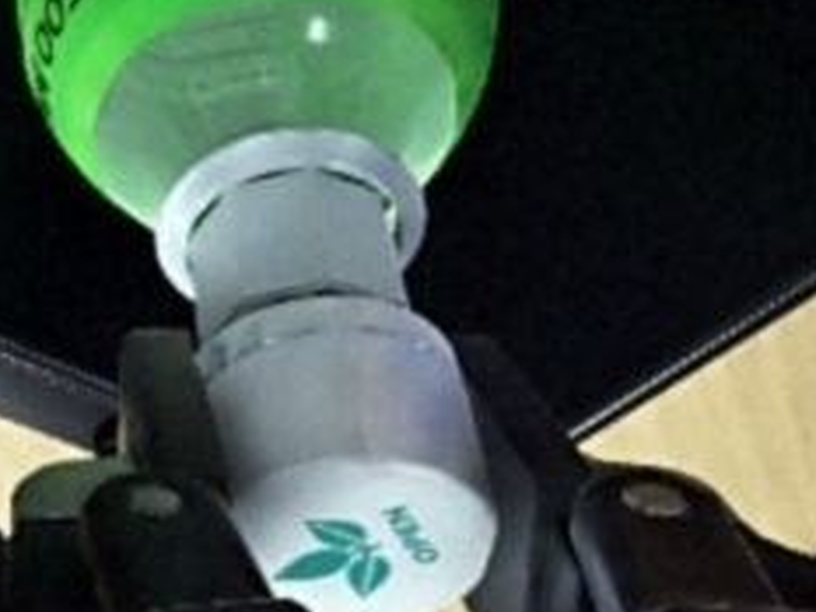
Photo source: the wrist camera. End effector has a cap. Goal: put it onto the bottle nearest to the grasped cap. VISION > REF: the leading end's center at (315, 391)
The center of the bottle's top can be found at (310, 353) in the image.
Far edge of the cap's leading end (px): (329, 476)
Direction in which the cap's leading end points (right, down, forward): [-0.01, -0.67, 0.75]
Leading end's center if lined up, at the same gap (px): (319, 408)
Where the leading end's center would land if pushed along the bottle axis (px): (306, 336)
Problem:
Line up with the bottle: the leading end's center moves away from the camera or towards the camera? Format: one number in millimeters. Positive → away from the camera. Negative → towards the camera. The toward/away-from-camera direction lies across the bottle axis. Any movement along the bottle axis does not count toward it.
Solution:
2.9
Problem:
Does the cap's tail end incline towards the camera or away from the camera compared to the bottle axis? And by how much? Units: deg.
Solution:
Towards, 2°
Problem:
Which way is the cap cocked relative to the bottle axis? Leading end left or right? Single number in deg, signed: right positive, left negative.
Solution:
-1
